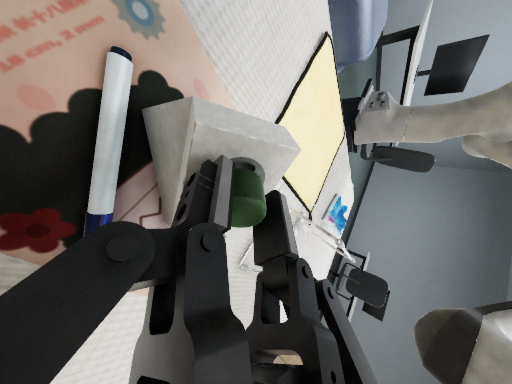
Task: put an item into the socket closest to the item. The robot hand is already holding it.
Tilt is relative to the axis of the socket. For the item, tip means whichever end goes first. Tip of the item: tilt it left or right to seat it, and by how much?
Left by 12°
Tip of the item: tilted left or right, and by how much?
Right by 12°
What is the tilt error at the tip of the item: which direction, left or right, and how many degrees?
Right, 12°
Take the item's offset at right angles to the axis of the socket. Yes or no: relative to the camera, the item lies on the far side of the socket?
No
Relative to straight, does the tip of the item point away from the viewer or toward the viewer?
away
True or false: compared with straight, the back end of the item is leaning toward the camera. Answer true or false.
true
